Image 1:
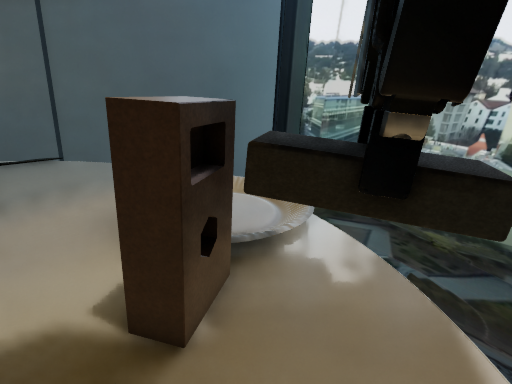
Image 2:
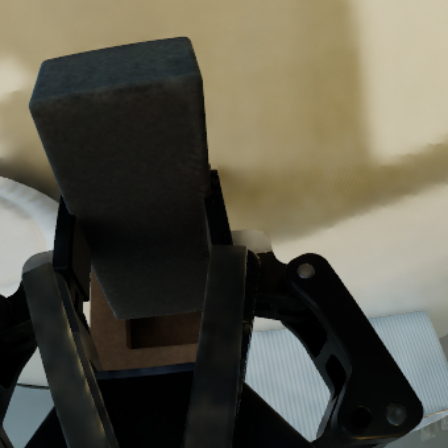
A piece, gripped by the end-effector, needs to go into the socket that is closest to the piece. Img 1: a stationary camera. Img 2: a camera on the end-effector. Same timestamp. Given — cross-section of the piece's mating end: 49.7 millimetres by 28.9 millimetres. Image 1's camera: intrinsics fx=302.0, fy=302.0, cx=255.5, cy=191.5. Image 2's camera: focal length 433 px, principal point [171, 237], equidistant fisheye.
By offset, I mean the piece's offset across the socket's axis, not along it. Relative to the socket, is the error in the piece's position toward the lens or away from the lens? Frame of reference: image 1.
Away from the lens
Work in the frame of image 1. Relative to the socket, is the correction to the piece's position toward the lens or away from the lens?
Toward the lens
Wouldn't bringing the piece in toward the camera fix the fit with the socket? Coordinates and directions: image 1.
Yes
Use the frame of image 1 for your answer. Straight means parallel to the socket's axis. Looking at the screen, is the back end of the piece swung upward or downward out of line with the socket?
downward
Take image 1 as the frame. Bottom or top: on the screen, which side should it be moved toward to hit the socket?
top
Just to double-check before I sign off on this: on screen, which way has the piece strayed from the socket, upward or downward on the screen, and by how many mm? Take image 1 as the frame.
Downward, 2 mm
